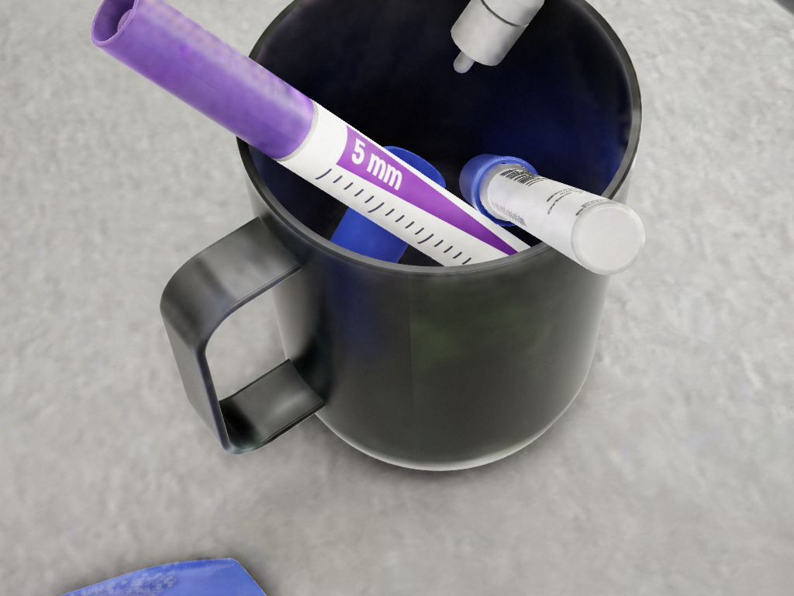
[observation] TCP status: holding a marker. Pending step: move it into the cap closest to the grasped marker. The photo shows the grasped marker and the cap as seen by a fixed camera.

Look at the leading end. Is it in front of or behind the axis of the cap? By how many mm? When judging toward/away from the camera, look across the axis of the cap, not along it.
Behind, 3.8 mm
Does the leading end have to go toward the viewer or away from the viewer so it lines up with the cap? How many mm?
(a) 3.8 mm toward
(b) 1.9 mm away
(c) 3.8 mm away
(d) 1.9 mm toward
a
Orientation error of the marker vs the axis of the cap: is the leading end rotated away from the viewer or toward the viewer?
Away
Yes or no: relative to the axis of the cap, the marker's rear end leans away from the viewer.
No
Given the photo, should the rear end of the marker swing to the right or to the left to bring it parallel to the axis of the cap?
Left
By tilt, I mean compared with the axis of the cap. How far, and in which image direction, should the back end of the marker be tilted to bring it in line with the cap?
5° to the left
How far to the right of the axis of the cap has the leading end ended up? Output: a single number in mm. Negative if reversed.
-2.5
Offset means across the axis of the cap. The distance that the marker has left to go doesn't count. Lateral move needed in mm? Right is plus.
2.5 mm
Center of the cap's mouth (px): (413, 167)
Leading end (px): (457, 70)
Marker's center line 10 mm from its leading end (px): (481, 37)
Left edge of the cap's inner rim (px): (385, 151)
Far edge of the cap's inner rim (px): (418, 157)
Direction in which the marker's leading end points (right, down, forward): [-0.50, 0.63, 0.60]
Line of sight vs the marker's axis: 61 deg
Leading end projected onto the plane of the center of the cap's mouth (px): (406, 156)
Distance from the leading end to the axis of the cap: 4.5 mm
